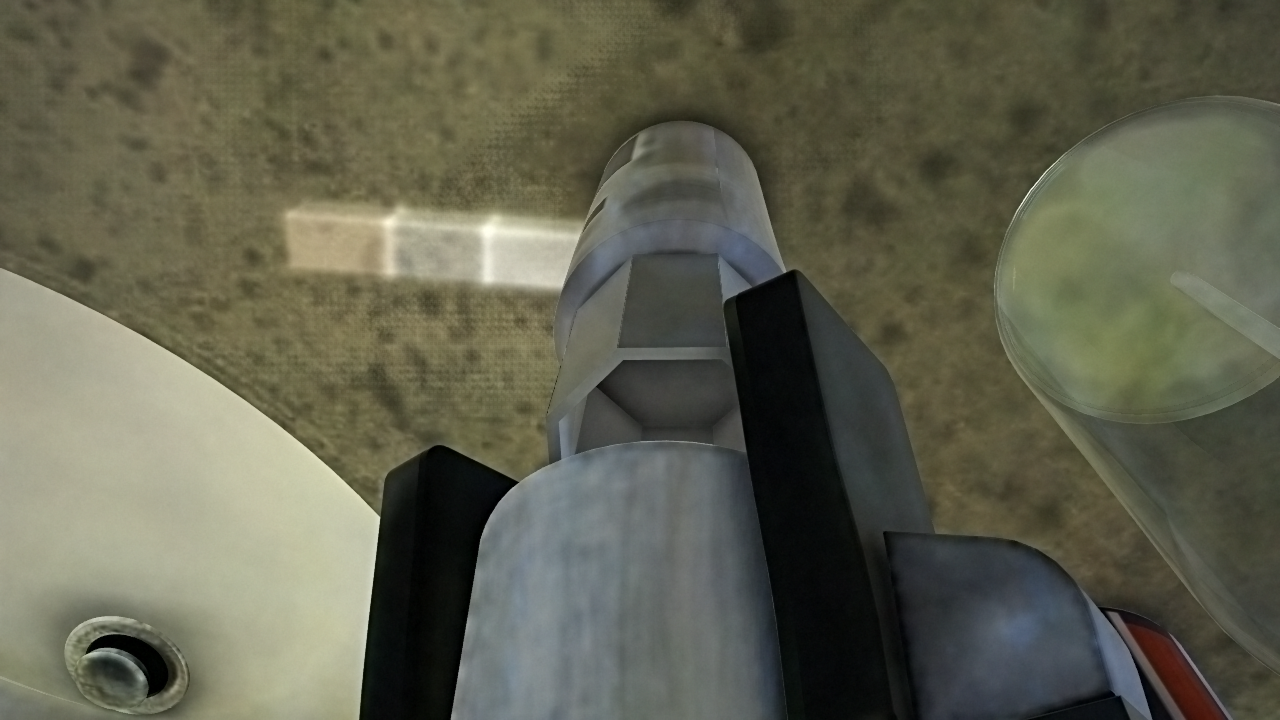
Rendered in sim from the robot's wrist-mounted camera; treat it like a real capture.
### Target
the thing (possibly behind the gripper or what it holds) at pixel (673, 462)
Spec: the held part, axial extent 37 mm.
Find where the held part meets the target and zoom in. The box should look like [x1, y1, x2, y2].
[380, 180, 920, 720]
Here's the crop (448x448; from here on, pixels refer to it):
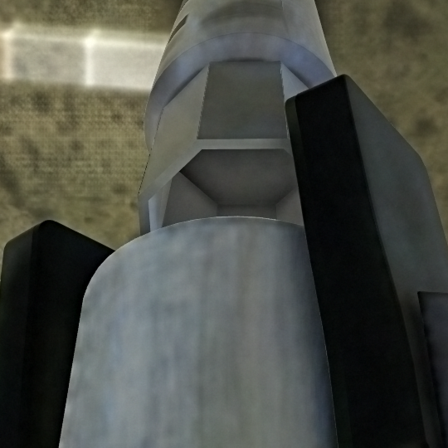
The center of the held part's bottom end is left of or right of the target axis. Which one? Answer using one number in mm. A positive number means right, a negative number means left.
-0.5
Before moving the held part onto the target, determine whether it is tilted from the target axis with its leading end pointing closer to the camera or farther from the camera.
Closer
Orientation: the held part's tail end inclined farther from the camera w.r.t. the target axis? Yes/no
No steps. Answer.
Yes
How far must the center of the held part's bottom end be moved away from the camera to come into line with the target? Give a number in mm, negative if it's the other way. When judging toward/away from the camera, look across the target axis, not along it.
-0.2
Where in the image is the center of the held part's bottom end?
[238, 304]
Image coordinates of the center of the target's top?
[243, 234]
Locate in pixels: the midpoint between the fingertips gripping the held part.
[207, 193]
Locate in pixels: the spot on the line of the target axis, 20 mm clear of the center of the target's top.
[241, 325]
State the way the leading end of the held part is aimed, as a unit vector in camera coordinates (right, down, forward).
[0.05, -0.70, 0.71]
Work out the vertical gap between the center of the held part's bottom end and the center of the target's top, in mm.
15.8 mm
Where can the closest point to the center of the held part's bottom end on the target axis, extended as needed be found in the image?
[242, 303]
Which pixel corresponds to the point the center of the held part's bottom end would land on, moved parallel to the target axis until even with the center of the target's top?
[240, 235]
